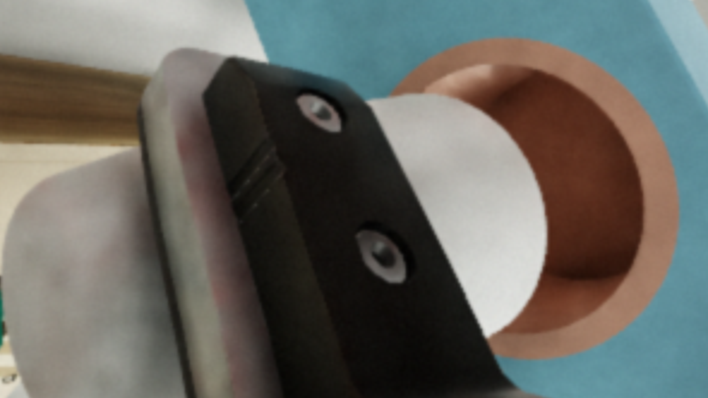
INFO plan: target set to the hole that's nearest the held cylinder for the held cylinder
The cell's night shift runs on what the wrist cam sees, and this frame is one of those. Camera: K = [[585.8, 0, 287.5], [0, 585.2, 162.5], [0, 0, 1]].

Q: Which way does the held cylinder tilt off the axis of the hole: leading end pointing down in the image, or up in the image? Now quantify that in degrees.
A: 2° down

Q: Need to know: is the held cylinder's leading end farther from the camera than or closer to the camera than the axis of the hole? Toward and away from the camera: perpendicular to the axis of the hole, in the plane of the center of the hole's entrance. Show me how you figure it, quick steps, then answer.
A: Leading end at (423, 218), hole at (490, 200)
Gap along the axis ≈ 6.2 mm
Pushed straight in, it lands at (440, 212)
Its miss has a component of 50.5 px farther from the camera
Scale that way ≈ 4.92 px/mm
Offset = 50.5 / 4.92 = 10.3 mm
So: Farther

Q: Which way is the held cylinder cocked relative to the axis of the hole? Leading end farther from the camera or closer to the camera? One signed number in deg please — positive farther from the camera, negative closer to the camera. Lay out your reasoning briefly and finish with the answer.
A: If it were straight, the held cylinder would be seen about 32° from end-on
It's seen about 36° from end-on
Its back end leans 36 - 32 = 4° farther from the camera, so its leading end points closer to the camera
So: -4

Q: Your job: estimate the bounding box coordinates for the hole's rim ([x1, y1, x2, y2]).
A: [378, 64, 642, 333]

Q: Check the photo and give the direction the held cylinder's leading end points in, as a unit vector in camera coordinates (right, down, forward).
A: [0.74, -0.08, 0.67]

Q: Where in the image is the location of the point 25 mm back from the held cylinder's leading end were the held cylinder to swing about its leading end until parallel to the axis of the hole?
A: (339, 245)

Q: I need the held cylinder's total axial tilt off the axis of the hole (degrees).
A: 4
